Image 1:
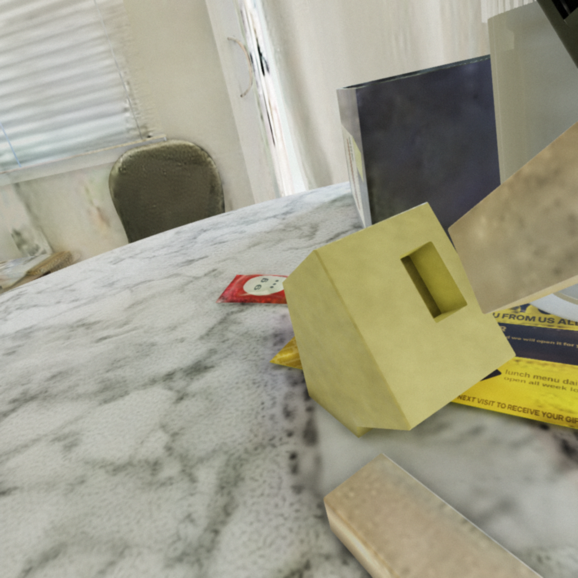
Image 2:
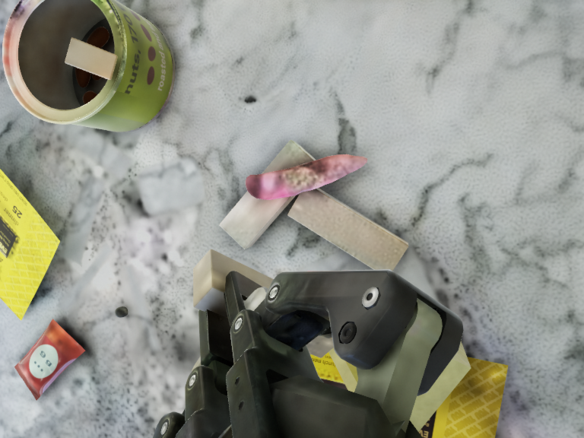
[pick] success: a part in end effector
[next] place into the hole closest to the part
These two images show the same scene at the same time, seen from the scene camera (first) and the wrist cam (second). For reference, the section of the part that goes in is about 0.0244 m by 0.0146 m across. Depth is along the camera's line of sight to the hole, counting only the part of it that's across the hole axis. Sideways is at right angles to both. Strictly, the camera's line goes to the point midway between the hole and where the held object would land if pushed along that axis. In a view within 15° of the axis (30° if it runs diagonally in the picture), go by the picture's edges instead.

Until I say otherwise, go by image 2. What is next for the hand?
Tilt the part's back end 6 degrees farther from the camera, pivoting on its leading end. Twist it 14 degrees counterclockwise, as seen from its back end. Shift the part 8.2 mm down in the image and 1.7 mm farther from the camera. Then guide it straight in.
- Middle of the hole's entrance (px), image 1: [433, 280]
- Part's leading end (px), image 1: [485, 265]
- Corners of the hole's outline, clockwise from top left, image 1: [398, 256], [431, 240], [468, 304], [436, 323]
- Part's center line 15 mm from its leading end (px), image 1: [528, 240]
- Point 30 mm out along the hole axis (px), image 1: [501, 248]
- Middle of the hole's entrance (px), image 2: [360, 363]
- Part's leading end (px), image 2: [325, 331]
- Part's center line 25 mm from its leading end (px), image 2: [289, 315]
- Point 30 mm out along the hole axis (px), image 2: [317, 346]
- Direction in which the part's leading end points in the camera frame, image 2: [0.75, 0.44, 0.50]
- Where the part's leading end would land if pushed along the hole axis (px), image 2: [367, 349]
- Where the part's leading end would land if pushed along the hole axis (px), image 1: [419, 295]

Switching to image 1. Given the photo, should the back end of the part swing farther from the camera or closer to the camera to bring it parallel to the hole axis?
Farther

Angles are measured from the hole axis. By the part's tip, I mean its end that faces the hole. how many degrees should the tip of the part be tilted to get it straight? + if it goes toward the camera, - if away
+3°

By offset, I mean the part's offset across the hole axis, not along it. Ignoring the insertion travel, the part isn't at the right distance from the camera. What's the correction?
Move it farther from the camera.
